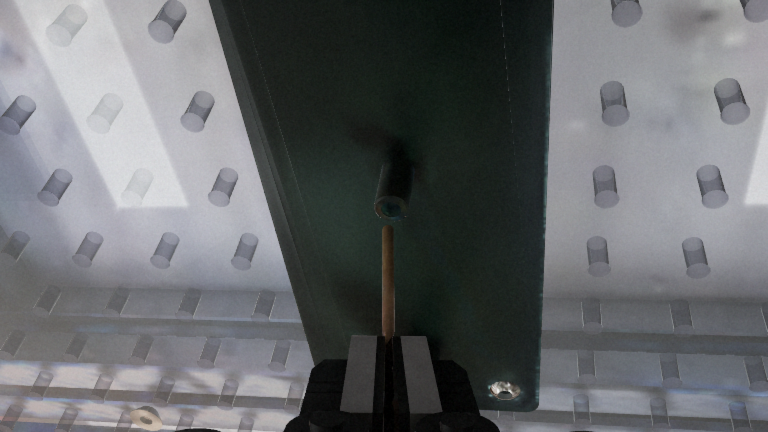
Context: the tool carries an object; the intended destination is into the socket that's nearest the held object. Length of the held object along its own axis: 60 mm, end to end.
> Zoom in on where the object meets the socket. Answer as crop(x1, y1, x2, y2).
crop(300, 160, 500, 360)
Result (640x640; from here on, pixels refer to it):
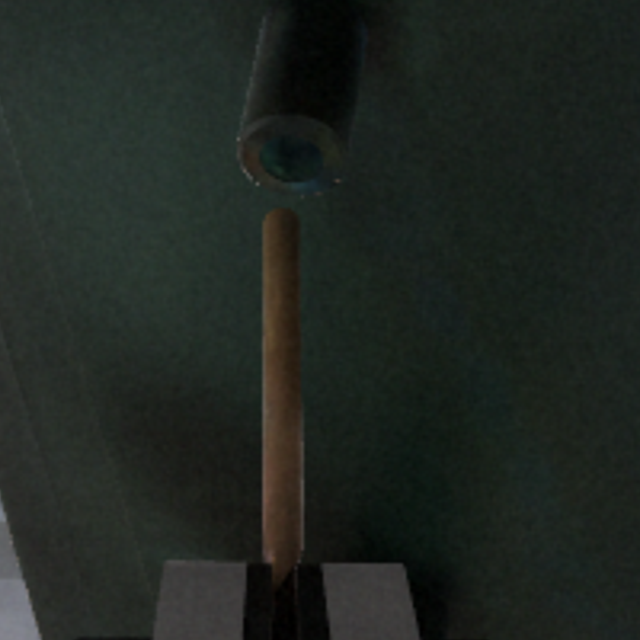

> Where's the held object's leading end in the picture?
(282, 218)

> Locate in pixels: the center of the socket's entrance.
(291, 159)

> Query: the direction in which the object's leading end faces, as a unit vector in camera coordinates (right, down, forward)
[0.00, -0.73, 0.69]

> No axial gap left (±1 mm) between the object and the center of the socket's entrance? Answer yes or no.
no

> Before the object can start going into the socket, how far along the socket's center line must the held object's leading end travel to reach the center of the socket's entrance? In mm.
6.1 mm

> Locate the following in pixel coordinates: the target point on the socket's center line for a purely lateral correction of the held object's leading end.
(280, 219)

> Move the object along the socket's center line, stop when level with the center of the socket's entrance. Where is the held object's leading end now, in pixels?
(292, 158)

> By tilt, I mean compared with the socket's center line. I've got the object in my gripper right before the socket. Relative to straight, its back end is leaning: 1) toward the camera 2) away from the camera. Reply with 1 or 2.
2

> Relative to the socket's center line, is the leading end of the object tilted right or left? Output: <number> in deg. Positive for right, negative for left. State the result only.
-7.6

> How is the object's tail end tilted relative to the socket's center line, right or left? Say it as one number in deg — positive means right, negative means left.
7.6
